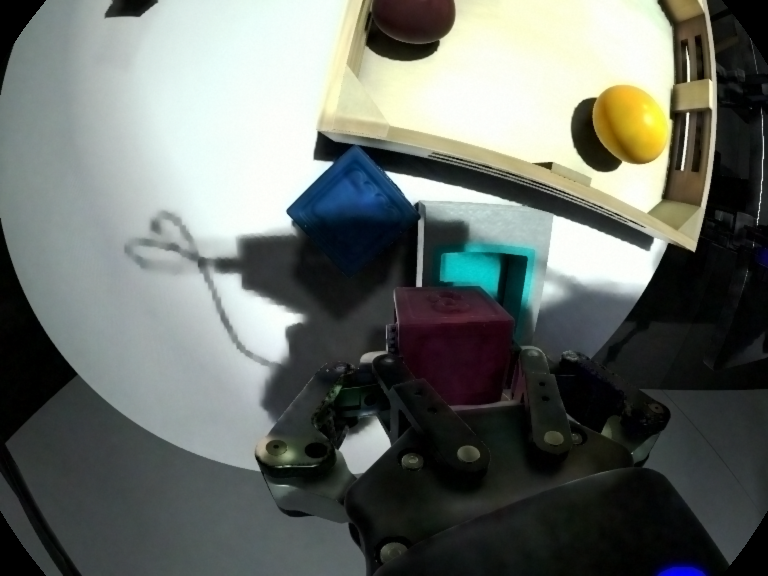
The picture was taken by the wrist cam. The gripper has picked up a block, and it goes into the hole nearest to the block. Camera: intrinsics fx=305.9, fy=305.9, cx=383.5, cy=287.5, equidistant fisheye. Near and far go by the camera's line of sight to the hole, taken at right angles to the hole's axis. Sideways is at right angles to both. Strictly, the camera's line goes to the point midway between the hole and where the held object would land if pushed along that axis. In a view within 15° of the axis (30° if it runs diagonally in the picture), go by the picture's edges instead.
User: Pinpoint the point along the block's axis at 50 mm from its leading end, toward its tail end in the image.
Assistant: (454, 370)
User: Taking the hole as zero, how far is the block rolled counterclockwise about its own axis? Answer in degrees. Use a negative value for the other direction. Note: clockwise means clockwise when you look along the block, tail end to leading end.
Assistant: +1
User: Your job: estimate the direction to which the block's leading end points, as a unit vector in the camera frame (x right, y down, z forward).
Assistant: [-0.01, -0.29, 0.96]
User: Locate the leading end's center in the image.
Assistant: (436, 326)
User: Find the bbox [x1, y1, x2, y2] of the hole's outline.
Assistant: [435, 250, 528, 337]
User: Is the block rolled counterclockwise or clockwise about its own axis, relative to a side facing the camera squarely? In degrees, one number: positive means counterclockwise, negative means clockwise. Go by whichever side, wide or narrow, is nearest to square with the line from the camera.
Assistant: -23
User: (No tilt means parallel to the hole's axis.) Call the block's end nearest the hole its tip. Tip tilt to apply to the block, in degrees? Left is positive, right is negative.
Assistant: -3°
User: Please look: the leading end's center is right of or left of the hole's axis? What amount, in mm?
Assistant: left, 34 mm
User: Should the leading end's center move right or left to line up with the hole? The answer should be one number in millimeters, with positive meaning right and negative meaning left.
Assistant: +34
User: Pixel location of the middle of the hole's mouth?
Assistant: (481, 297)
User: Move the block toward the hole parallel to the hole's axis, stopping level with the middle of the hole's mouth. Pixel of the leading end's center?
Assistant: (434, 320)
